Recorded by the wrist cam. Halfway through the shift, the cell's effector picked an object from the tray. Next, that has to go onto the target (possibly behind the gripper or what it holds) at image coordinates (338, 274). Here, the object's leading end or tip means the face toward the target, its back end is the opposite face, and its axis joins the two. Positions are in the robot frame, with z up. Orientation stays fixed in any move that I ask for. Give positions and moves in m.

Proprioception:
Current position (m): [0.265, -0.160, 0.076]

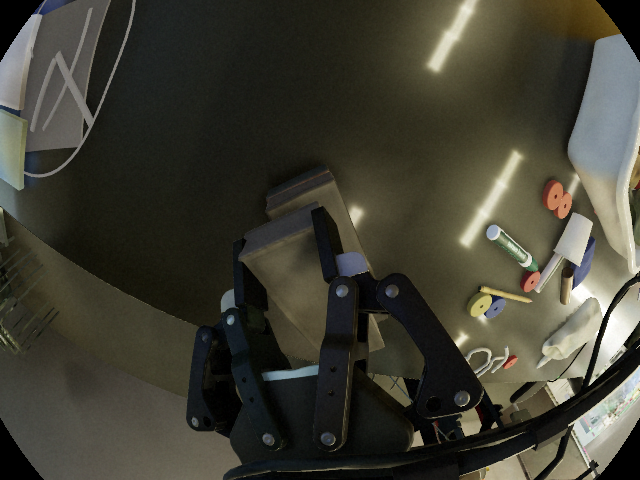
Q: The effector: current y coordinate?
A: -0.160 m
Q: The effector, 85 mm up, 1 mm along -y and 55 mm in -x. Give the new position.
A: [0.210, -0.161, 0.161]
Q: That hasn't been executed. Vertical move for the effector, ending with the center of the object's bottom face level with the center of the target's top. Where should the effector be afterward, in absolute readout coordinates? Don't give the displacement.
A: [0.265, -0.160, 0.068]
